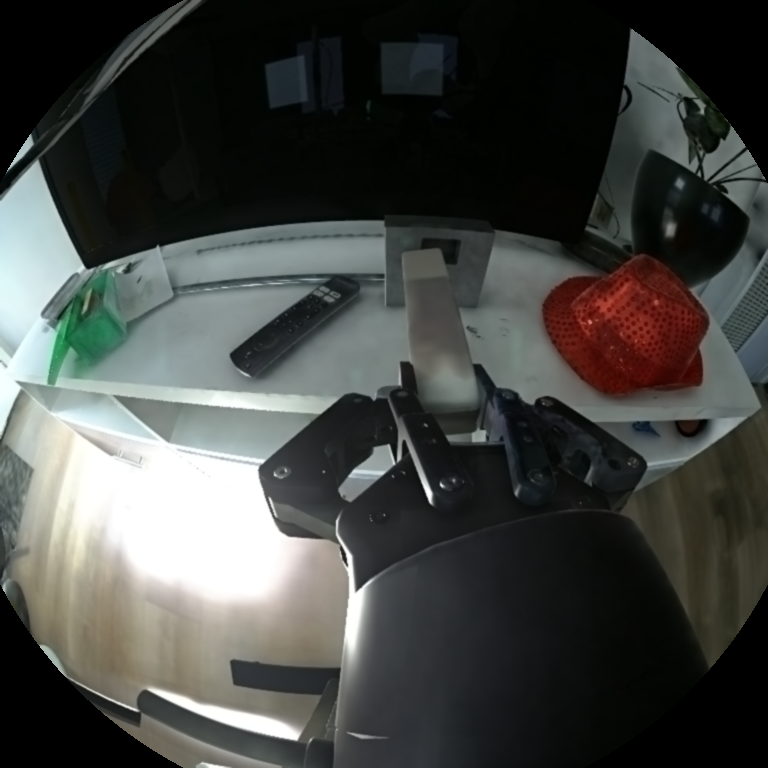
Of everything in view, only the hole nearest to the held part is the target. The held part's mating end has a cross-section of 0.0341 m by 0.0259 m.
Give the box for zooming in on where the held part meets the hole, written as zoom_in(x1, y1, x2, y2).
zoom_in(330, 210, 520, 400)
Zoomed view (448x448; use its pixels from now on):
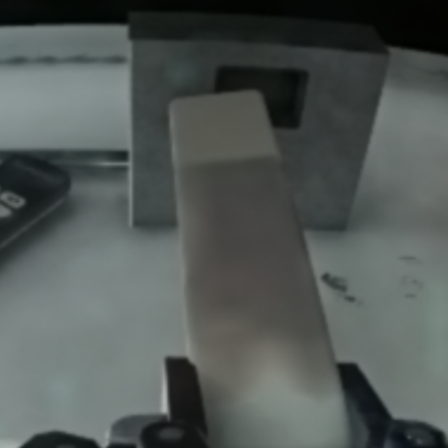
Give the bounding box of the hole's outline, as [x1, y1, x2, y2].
[211, 65, 309, 129]
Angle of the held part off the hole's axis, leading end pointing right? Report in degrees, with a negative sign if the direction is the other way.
0
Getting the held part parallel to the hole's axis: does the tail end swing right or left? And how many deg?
0 degrees
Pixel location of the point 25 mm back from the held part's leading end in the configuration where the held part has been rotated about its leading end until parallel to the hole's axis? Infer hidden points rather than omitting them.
[225, 159]
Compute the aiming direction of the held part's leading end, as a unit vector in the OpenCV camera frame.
[0.02, -0.80, 0.60]
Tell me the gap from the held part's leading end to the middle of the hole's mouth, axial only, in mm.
16 mm
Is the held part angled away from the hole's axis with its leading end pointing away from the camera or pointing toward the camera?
away
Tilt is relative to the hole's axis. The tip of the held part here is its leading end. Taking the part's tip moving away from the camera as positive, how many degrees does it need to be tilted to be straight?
-2°
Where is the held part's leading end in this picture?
[218, 121]
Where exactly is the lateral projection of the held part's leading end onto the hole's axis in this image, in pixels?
[266, 119]
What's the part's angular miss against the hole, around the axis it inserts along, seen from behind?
10 degrees counterclockwise
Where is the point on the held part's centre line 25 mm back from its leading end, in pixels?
[224, 157]
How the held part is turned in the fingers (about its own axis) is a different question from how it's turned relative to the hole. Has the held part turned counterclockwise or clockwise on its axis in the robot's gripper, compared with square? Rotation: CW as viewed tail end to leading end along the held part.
counterclockwise
